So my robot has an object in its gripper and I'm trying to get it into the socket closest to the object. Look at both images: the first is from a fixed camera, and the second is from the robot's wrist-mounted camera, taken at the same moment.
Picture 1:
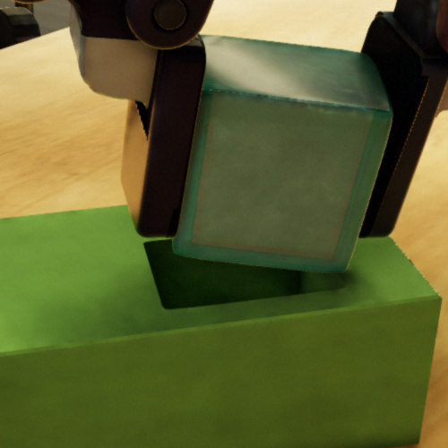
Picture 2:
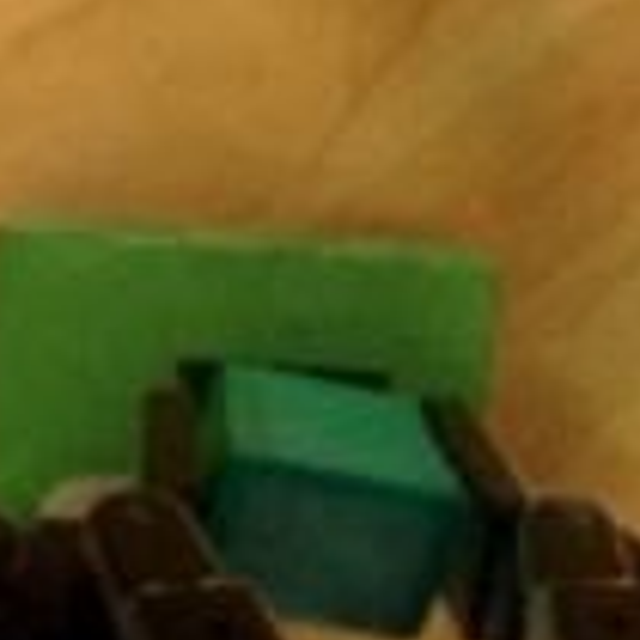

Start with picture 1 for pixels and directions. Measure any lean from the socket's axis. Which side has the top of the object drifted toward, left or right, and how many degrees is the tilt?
Right, 9°
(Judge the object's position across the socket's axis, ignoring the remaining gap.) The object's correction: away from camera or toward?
Toward the camera.
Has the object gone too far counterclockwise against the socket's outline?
No
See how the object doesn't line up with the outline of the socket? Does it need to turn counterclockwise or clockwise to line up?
counterclockwise
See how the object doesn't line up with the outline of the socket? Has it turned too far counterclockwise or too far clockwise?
clockwise
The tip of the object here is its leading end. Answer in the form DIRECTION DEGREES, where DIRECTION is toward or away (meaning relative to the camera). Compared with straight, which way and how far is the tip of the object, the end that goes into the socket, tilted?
away 7
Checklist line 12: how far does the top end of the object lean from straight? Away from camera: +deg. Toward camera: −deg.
-7°
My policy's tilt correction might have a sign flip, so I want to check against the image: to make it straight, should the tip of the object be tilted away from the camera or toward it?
The tip should be tilted toward the camera.
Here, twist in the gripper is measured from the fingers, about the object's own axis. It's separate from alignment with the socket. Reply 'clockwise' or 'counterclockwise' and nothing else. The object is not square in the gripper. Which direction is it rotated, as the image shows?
clockwise
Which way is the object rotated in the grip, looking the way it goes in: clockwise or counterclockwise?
clockwise
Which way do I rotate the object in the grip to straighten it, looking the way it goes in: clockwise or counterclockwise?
counterclockwise
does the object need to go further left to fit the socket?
yes
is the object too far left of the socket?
no
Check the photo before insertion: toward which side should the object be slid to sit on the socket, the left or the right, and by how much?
The left, 2.8 mm
